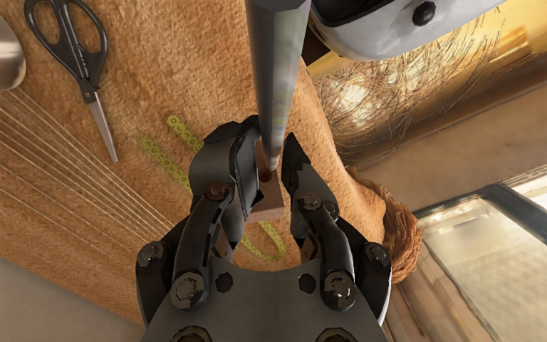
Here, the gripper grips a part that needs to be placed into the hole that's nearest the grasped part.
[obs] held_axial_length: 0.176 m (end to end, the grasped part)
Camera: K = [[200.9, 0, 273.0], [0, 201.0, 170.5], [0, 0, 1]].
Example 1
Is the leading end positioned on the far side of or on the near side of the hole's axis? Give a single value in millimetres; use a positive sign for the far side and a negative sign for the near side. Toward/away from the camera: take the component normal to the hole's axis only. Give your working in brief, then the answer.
Leading end at x=271, y=165, hole at x=264, y=174
Gap along the axis ≈ 3.8 mm
Pushed straight in, it lands at x=271, y=167
Its miss has a component of 7.2 px to the far side
Scale that way ≈ 0.88 px/mm
Offset = 7.2 / 0.88 = 8.2 mm
Answer: +8.2
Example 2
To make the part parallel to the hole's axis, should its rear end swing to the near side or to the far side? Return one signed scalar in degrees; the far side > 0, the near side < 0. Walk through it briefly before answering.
If it were straight, the part would be seen about 27° from end-on
It's seen about 9° from end-on
Its rear end leans 27 - 9 = 18° to the near side, so its leading end points to the far side
Answer: +18
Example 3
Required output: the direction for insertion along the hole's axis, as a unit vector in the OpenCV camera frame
[-0.01, 0.43, 0.90]
